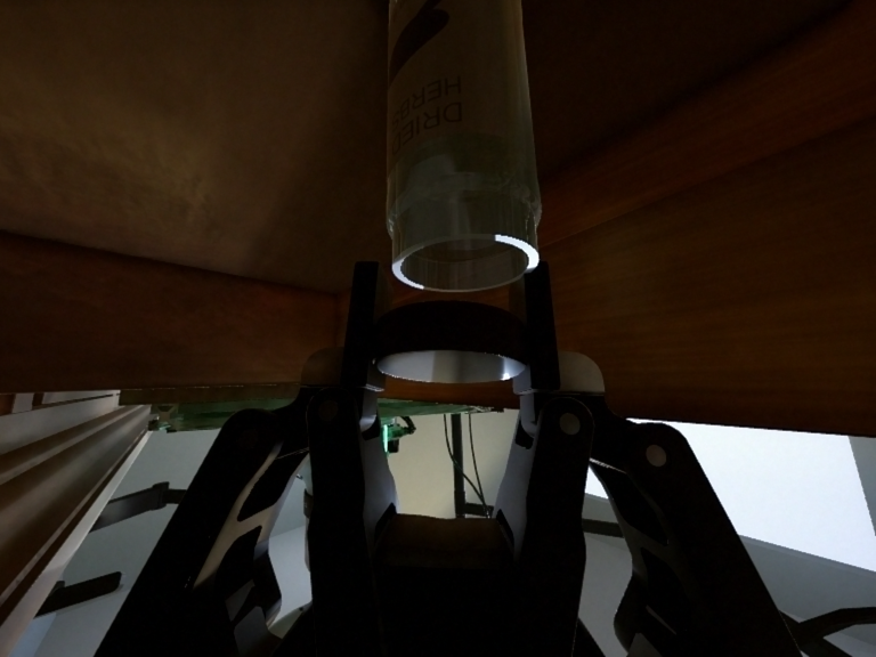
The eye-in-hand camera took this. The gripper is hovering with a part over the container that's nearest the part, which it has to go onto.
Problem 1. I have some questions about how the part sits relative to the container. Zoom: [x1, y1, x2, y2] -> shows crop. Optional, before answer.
[310, 150, 610, 450]
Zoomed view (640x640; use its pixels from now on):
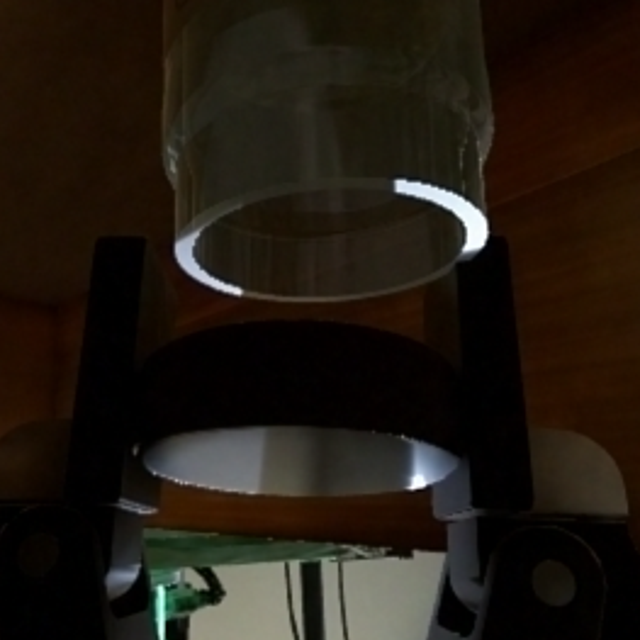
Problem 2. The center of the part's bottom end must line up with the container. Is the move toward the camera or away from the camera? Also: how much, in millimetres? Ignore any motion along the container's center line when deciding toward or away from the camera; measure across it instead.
12 mm toward
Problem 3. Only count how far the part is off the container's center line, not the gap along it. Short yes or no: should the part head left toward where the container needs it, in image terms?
No
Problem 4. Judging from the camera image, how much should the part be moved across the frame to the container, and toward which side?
5 mm toward the right
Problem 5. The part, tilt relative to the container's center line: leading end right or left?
right
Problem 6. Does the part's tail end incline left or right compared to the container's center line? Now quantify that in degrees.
2.7° left
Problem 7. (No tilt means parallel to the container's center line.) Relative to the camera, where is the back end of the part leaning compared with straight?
Toward the camera
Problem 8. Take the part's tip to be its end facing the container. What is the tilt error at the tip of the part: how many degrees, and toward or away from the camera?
11.1° away from the camera
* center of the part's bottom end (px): (296, 387)
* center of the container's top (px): (328, 256)
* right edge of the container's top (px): (482, 247)
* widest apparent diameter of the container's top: 312 px
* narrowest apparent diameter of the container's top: 121 px
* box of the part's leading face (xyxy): [141, 317, 456, 429]
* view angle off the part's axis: 69.9°
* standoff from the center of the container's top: 15 mm
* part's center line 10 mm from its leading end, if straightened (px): (299, 456)
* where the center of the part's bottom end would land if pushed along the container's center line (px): (293, 289)
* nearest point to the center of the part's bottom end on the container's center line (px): (333, 370)
